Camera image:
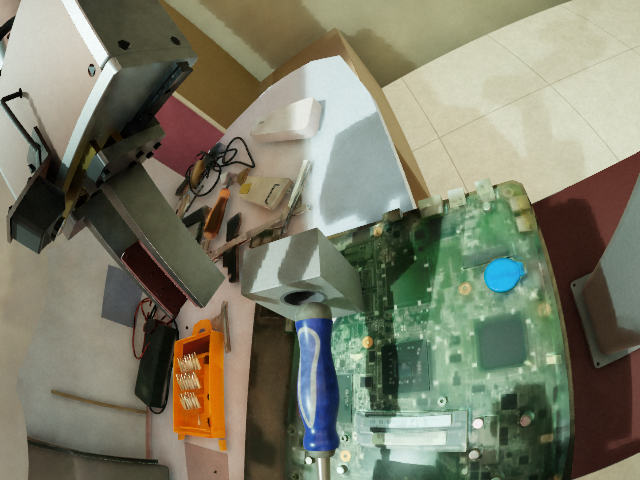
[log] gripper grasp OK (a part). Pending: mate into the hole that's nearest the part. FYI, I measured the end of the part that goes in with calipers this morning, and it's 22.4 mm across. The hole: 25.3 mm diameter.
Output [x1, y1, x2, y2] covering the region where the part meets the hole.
[200, 240, 390, 430]
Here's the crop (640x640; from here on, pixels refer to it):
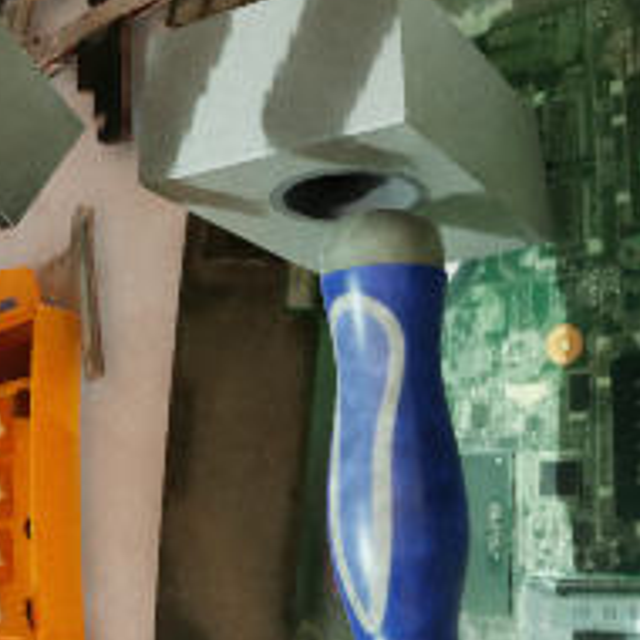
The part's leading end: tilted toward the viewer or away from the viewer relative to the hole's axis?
Toward
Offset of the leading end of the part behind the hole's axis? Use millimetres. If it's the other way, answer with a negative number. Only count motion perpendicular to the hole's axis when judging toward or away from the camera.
-2
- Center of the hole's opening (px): [349, 198]
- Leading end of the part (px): [380, 214]
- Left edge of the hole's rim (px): [282, 200]
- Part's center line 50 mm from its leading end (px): [396, 486]
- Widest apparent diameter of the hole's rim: 134 px
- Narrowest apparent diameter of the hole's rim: 48 px
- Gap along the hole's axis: 4 mm
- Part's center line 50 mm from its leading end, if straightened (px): [394, 485]
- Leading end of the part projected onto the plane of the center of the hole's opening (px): [379, 193]
